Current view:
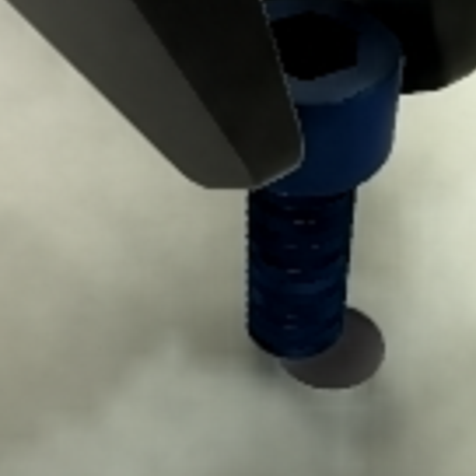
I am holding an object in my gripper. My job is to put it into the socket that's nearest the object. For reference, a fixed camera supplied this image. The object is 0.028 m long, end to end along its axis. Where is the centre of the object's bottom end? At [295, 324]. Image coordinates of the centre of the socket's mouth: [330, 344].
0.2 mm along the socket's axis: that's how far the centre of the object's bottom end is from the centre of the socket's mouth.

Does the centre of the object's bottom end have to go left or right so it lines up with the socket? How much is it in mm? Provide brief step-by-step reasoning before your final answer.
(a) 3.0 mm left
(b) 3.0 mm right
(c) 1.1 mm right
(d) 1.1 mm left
Bottom at [295, 324], socket at [330, 344]
Gap along the axis ≈ 0.2 mm
Pushed straight in, it lands at [295, 326]
Its miss has a component of 36.5 px left
Scale that way ≈ 11.97 px/mm
Offset = 36.5 / 11.97 = 3.0 mm
Answer: b
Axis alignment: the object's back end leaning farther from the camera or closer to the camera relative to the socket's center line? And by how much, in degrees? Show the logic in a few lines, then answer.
Bottom at [295, 324]
20 mm back along its center line: [304, 141]
If it were straight, that would be at [309, 146]
The difference has a component of 5.0 px farther from the camera
At about 9.55 px/mm, that's 5.0 / 9.55 = 0.5 mm
Its back end leans asin(0.5 / 20) = 1° that way, so its bottom points closer to the camera
Answer: farther, 1°
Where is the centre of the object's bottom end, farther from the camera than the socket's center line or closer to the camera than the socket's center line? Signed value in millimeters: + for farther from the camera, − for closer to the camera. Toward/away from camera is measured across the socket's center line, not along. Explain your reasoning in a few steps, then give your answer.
Bottom at [295, 324], socket at [330, 344]
Gap along the axis ≈ 0.2 mm
Pushed straight in, it lands at [295, 326]
Its miss has a component of 14.7 px farther from the camera
Scale that way ≈ 9.29 px/mm
Offset = 14.7 / 9.29 = 1.6 mm
Answer: +1.6
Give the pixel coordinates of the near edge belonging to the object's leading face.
[291, 362]
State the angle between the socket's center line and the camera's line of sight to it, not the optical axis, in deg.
39°
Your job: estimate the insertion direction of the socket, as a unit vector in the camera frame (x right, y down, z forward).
[-0.11, 0.62, 0.78]
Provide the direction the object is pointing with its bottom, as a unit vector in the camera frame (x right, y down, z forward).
[-0.09, 0.64, 0.76]
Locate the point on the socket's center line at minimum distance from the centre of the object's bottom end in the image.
[330, 342]
